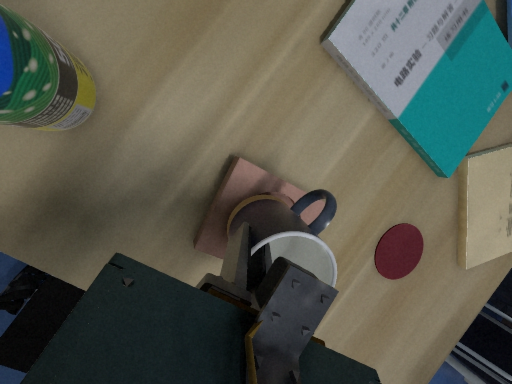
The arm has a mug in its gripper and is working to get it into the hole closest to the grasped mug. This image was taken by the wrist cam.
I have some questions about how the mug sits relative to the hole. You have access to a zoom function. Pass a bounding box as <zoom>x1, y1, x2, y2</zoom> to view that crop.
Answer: <zoom>160, 140, 330, 310</zoom>
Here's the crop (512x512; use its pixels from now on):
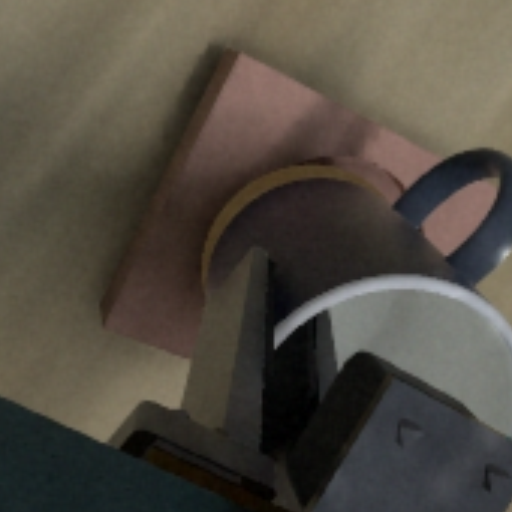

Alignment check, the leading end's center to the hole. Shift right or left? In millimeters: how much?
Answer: 12.2 mm right

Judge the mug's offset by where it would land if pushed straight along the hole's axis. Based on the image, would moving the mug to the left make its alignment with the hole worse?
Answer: Yes

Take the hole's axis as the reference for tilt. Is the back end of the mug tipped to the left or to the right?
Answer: left

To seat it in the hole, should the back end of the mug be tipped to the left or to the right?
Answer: right

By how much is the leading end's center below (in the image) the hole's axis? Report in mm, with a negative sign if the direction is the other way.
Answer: 0.1

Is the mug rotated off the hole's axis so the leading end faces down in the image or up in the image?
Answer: up

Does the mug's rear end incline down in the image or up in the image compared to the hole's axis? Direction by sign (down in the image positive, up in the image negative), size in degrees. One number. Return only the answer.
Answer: 4

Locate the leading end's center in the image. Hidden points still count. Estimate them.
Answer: (305, 264)

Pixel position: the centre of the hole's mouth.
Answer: (331, 255)

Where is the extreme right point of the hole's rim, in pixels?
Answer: (424, 247)

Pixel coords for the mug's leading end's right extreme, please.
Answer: (405, 259)

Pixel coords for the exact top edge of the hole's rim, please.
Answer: (332, 155)

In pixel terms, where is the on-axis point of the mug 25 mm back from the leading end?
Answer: (320, 292)

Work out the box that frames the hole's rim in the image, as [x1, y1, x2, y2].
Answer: [231, 156, 424, 351]

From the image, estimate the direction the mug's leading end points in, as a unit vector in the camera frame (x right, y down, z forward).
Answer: [-0.17, -0.25, 0.95]

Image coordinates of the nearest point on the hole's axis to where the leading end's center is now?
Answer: (336, 261)

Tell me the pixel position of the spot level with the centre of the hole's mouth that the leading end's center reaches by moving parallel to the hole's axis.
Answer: (300, 258)
